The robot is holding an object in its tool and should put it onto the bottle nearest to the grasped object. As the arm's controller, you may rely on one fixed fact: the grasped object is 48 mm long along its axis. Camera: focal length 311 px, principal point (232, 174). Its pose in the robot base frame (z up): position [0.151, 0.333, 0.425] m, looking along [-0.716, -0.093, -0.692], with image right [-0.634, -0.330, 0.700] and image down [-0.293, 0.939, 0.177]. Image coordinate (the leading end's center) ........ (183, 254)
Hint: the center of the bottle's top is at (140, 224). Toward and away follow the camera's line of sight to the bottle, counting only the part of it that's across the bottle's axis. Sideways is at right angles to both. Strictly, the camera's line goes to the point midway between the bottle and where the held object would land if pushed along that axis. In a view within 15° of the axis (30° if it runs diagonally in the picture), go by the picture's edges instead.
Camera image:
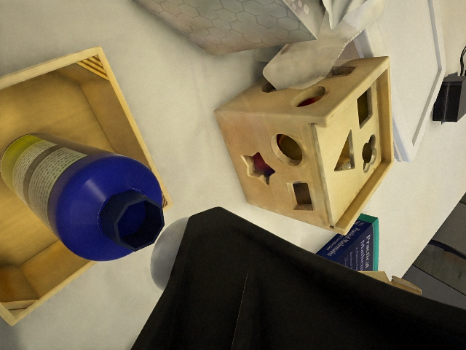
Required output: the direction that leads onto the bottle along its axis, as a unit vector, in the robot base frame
[0.00, 0.00, -1.00]

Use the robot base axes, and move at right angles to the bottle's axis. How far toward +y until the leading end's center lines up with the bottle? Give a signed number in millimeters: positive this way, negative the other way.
-3.3

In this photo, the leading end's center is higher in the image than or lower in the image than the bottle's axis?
lower

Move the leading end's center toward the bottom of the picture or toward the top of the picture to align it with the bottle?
up

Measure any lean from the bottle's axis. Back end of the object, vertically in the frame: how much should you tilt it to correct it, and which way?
4°, down

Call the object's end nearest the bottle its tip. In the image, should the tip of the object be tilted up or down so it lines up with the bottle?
up

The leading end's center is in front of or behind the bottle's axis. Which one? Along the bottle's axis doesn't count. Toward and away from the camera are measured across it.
behind

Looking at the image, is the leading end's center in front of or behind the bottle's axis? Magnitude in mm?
behind, 6.1 mm

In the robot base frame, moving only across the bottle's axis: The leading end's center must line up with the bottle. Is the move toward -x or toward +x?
+x

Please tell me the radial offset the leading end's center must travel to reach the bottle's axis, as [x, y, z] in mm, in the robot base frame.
[5.4, -3.3, 0.0]

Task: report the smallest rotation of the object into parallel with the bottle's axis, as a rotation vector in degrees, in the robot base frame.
[-4, 0, 0]
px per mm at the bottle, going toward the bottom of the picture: 2.5
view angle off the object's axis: 43°
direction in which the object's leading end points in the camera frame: [-0.72, -0.11, 0.68]
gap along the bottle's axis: 25.3 mm
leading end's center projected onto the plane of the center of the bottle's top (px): (148, 233)
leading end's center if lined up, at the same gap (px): (175, 244)
